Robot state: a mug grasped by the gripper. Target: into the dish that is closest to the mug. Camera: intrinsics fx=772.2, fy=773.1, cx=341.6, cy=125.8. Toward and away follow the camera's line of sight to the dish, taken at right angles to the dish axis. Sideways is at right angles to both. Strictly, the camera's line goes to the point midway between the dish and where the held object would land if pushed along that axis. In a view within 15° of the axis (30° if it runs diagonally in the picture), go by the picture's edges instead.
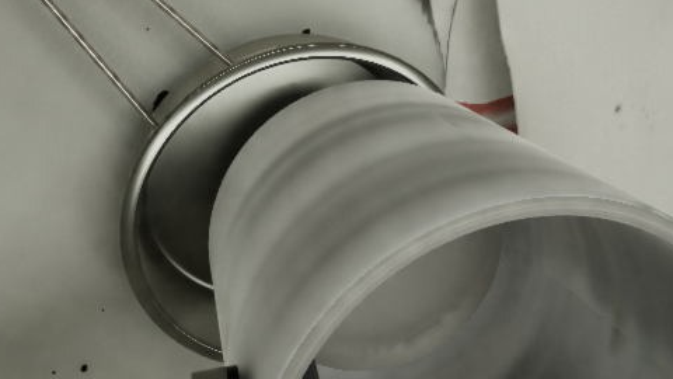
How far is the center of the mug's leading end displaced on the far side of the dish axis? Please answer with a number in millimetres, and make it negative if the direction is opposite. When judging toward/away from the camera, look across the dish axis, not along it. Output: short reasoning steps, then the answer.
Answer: Leading end at [366, 233], dish at [310, 219]
Gap along the axis ≈ 10.8 mm
Pushed straight in, it lands at [352, 213]
Its miss has a component of 18.3 px to the far side
Scale that way ≈ 3.03 px/mm
Offset = 18.3 / 3.03 = 6.0 mm
Final answer: 6.0

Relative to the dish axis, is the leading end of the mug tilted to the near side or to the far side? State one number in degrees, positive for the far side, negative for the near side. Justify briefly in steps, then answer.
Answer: If it were straight, the mug would be seen about 38° from end-on
It's seen about 25° from end-on
Its tail end leans 38 - 25 = 13° to the near side, so its leading end points to the far side
Final answer: 13
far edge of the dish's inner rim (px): [380, 324]
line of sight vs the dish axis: 35°
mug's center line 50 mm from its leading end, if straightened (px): [453, 357]
